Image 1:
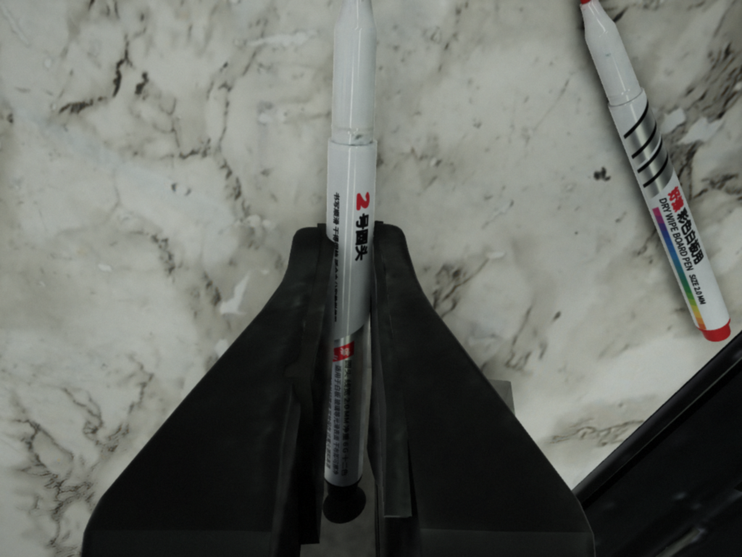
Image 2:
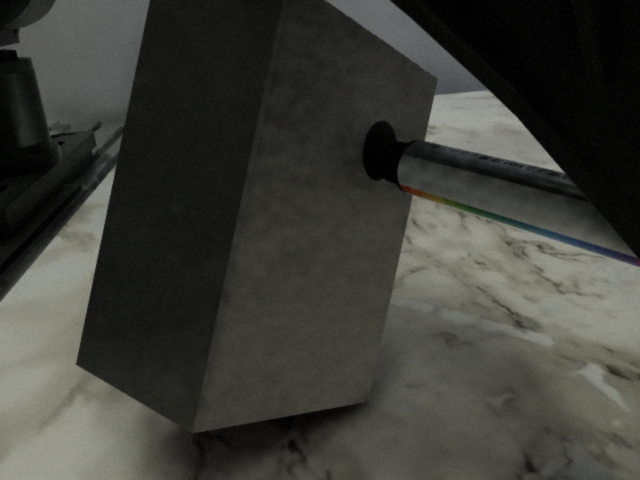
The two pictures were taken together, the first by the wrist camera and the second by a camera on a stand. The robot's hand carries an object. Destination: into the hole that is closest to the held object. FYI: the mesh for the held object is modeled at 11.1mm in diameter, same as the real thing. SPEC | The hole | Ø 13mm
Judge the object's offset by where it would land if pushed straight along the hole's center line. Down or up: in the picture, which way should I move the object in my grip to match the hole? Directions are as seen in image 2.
up
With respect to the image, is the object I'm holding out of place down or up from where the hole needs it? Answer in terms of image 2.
down
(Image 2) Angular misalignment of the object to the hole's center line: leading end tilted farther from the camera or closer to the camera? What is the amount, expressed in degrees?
Farther, 15°
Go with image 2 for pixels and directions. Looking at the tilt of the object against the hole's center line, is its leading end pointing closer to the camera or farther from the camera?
Farther
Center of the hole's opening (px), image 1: [344, 503]
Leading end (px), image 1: [342, 489]
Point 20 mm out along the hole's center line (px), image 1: [325, 455]
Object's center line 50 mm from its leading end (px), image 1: [346, 345]
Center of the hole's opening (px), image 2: [380, 151]
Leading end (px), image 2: [393, 161]
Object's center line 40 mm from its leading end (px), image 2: [553, 205]
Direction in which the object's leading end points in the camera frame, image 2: [-0.56, -0.28, 0.78]
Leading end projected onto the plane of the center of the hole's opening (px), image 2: [380, 159]
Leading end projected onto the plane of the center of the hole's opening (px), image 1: [345, 497]
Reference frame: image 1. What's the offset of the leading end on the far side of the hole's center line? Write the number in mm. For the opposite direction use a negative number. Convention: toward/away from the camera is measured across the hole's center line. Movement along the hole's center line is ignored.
2
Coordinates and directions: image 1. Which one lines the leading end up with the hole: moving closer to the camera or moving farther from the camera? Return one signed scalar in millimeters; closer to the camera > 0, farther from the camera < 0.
2
